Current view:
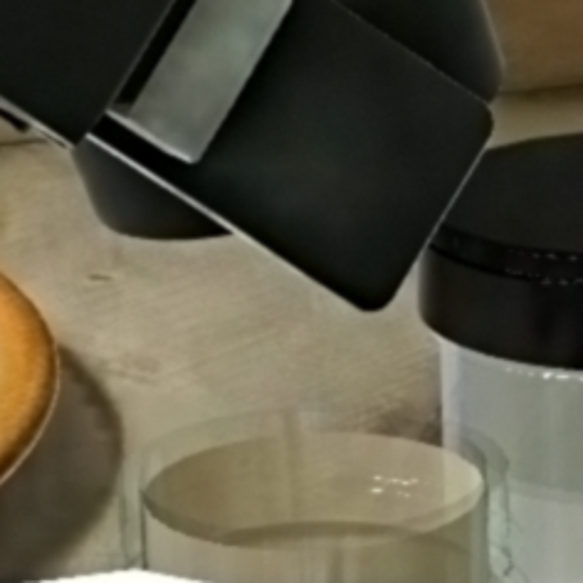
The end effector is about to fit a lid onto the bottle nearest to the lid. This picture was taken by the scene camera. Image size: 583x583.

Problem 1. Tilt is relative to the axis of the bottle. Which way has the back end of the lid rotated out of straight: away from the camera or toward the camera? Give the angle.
Toward the camera, 6°

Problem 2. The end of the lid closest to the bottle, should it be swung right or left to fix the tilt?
It should be swung left.
